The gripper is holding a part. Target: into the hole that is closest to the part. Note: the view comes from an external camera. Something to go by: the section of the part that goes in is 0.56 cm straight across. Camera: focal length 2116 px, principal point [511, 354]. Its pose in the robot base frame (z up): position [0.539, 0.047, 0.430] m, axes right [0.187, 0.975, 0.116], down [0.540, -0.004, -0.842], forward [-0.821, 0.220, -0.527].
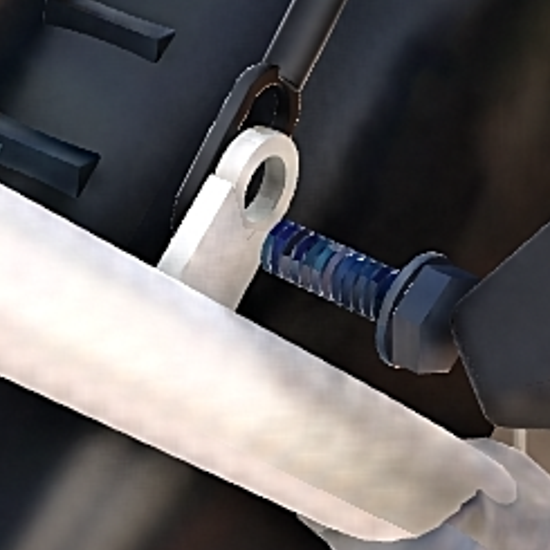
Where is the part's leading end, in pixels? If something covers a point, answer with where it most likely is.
[278, 246]

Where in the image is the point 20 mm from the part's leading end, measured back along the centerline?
[436, 319]

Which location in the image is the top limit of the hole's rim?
[277, 156]

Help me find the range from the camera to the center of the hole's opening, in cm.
22.3 cm

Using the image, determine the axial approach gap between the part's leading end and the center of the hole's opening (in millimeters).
6.1 mm

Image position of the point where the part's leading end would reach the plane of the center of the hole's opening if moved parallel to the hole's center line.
[230, 227]

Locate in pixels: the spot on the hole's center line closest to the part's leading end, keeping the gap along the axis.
[313, 207]

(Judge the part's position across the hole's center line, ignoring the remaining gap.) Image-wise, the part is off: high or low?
Low

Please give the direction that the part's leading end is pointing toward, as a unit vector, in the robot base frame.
[-0.71, -0.70, 0.00]

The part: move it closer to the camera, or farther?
Farther

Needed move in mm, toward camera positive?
-4.0 mm

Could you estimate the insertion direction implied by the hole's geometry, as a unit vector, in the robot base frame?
[-0.66, -0.75, -0.02]

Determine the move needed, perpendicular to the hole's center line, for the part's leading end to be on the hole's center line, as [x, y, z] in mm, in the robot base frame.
[-4.6, 3.9, 2.0]

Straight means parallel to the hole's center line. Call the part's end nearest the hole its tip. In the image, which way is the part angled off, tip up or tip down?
Tip up

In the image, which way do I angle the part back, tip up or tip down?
Tip down

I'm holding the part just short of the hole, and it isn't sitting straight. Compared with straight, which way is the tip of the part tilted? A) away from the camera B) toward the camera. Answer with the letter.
A
